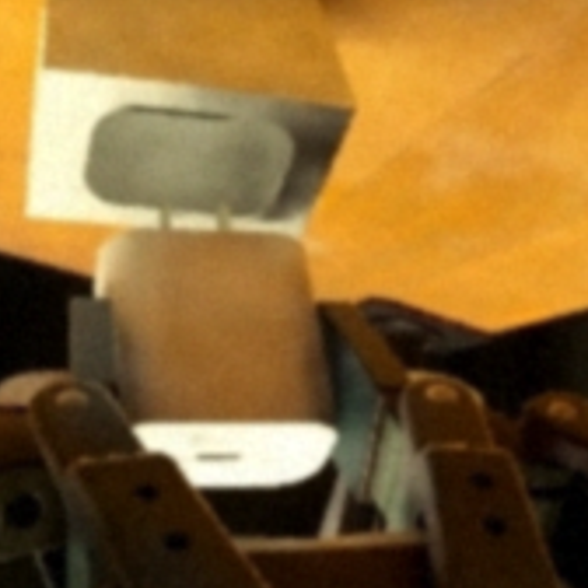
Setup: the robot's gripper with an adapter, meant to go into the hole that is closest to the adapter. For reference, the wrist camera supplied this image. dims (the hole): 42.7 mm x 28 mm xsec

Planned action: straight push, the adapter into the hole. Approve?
No. Tilt the adapter's back end 5 degrees nearer to the camera, pivoting on its leading end. Twist it 4 degrees clockwise, as seen from its back end. Move the adapter 9.2 mm nearer to the camera. Then push it straight in.
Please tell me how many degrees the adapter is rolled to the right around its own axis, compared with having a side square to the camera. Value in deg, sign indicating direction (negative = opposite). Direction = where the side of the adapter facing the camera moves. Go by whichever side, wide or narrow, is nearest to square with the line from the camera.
13
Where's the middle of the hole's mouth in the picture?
x=188, y=164
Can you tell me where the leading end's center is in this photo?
x=192, y=209
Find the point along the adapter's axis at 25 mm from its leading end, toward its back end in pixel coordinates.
x=203, y=306
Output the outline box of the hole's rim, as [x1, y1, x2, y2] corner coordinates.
[84, 105, 293, 217]
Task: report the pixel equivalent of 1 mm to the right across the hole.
4.8
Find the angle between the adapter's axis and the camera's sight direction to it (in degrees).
50
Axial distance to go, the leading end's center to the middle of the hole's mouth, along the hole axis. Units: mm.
4.1 mm
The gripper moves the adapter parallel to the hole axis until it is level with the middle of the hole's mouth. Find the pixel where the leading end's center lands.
x=191, y=195
